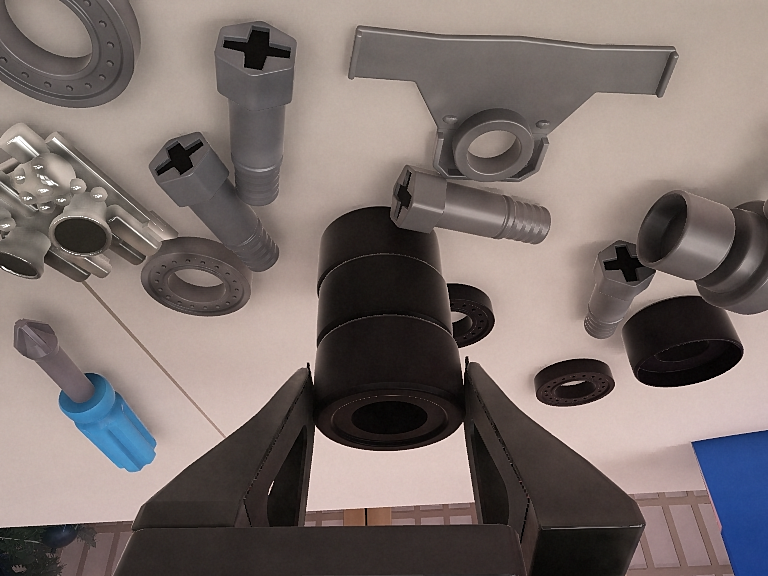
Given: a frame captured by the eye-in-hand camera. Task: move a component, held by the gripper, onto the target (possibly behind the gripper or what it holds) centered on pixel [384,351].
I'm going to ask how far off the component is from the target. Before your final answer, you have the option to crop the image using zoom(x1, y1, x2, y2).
zoom(230, 210, 510, 490)
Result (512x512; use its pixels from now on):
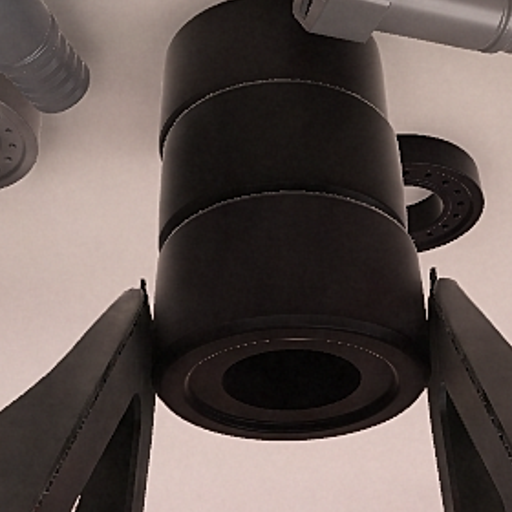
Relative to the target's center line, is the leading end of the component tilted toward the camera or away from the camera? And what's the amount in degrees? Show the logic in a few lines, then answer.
If it were straight, the component would be seen about 60° from end-on
It's seen about 58° from end-on
Its rear end leans 60 - 58 = 2° toward the camera, so its leading end points away from the camera
Answer: away, 2 deg
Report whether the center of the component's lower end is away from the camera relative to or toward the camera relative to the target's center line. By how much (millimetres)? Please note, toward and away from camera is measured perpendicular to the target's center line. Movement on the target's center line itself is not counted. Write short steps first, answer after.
Leading end at (287, 264), target at (283, 258)
Gap along the axis ≈ 3.4 mm
Pushed straight on, it lands at (287, 247)
Its miss has a component of 10.6 px toward the camera
Scale that way ≈ 2.88 px/mm
Offset = 10.6 / 2.88 = 3.7 mm
Answer: toward, 3.7 mm
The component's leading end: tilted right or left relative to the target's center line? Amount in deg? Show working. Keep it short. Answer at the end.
Leading end at (287, 264)
20 mm back along its center line: (290, 371)
If it were straight, that would be at (290, 372)
The difference has a component of 0.1 px right
At about 6.21 px/mm, that's 0.1 / 6.21 = 0.0 mm
Its rear end leans asin(0.0 / 20) = 0° that way
Answer: 0 deg
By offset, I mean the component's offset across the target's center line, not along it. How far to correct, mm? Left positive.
0.8 mm
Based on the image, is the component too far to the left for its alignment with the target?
No
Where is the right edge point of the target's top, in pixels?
(406, 254)
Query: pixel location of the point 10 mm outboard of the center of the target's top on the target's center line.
(284, 308)
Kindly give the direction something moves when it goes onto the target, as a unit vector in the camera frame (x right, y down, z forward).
[-0.02, -0.80, 0.60]
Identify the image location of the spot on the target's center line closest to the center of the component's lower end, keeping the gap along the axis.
(283, 275)
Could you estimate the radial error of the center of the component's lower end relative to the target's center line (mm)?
3.8 mm
